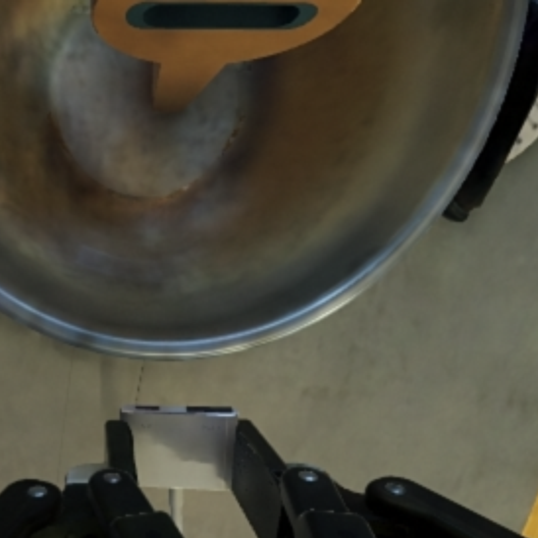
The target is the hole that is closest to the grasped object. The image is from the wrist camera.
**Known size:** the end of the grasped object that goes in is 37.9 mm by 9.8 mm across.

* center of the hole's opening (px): (220, 16)
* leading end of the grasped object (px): (178, 407)
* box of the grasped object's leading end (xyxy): [120, 402, 238, 412]
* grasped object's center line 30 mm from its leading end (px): (175, 493)
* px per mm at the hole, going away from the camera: 1.8
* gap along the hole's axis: 106.9 mm
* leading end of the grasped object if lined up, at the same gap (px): (199, 412)
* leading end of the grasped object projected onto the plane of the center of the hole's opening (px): (194, 27)

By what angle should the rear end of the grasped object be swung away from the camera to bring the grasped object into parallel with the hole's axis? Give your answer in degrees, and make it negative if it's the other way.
0.4

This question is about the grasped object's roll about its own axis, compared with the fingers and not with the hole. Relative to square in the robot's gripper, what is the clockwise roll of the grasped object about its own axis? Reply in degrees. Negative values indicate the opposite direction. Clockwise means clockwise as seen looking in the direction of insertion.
-9.1

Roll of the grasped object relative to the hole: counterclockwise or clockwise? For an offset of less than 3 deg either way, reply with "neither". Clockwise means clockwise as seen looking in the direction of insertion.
counterclockwise

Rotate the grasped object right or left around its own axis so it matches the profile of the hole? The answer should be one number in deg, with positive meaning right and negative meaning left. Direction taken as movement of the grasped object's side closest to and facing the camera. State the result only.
8.8

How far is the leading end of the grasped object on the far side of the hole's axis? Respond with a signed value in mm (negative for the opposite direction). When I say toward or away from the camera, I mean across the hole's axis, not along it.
4.9
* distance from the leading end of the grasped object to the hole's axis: 8.2 mm
